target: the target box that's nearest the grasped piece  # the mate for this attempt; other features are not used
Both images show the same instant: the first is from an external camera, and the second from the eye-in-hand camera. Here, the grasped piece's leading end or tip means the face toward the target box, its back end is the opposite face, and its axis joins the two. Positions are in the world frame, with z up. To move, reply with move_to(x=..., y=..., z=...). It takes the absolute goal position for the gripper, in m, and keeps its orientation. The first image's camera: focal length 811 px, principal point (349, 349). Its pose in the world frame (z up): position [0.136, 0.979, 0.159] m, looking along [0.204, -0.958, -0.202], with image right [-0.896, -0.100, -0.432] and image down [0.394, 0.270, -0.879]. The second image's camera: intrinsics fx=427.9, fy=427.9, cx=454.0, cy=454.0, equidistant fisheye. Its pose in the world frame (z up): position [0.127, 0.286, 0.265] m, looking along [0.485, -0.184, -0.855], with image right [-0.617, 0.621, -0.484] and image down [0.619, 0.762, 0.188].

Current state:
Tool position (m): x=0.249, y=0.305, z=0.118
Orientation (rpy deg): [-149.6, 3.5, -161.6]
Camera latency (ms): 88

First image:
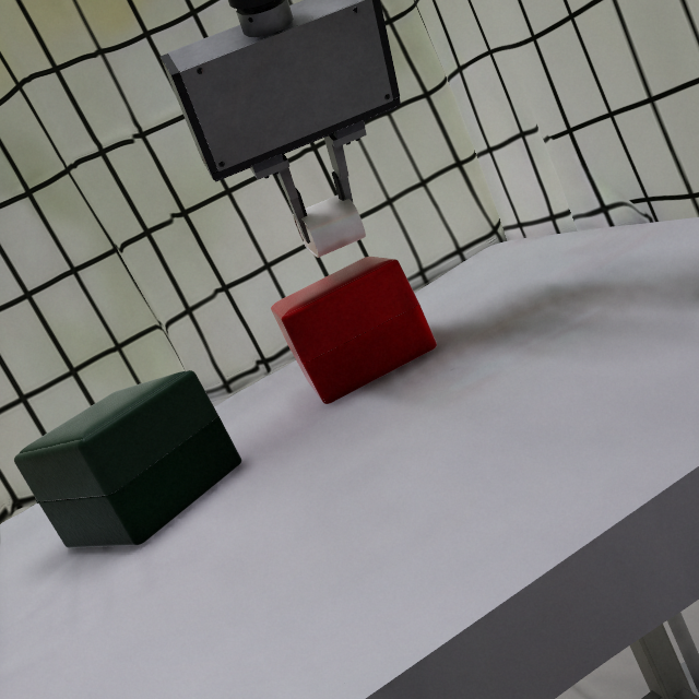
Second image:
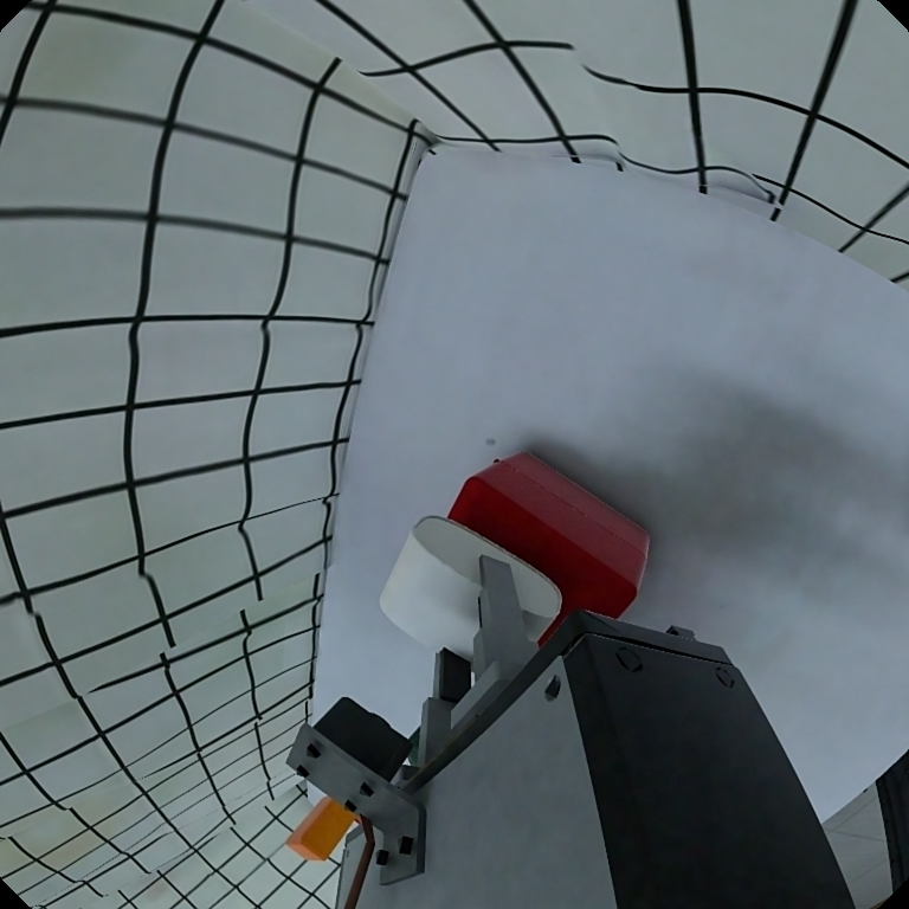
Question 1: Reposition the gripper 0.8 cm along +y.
move_to(x=0.249, y=0.313, z=0.118)
